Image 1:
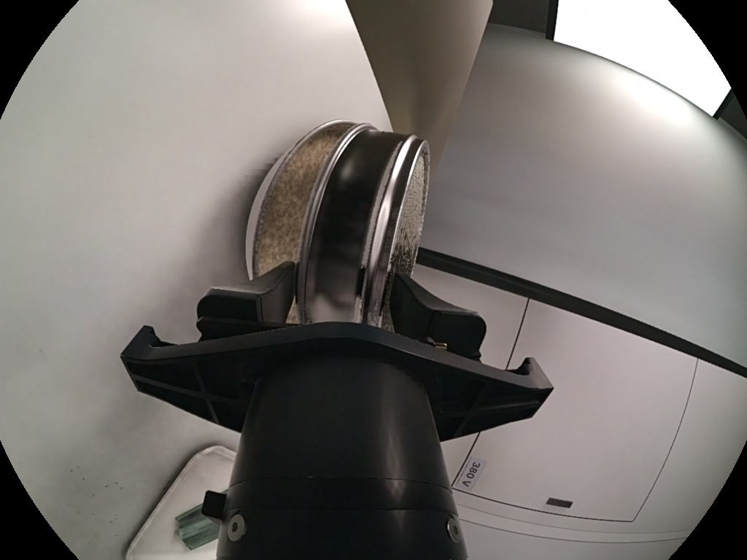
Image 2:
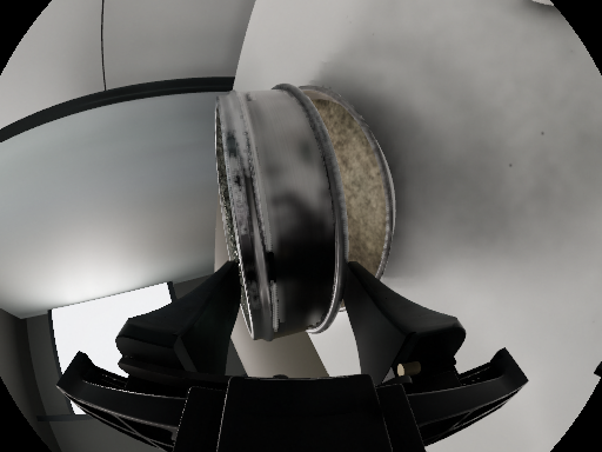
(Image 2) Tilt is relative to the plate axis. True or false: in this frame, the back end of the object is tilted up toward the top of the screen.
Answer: True
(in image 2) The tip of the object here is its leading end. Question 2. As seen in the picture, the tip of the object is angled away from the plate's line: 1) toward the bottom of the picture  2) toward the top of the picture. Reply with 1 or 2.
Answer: 1
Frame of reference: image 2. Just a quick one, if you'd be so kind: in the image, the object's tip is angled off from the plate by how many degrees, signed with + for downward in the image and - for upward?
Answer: +3°
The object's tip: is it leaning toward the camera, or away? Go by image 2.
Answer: toward
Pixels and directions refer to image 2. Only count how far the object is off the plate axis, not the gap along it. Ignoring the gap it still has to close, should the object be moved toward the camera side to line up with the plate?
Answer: No
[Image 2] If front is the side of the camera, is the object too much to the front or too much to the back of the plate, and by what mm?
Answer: Too much to the front, 11.0 mm.
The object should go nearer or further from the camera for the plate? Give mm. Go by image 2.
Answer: Further, 11.0 mm.
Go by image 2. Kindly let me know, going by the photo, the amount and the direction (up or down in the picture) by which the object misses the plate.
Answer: Down, 4.2 mm
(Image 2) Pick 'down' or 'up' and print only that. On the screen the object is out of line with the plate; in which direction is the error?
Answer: down
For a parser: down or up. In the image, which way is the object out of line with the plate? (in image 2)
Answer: down
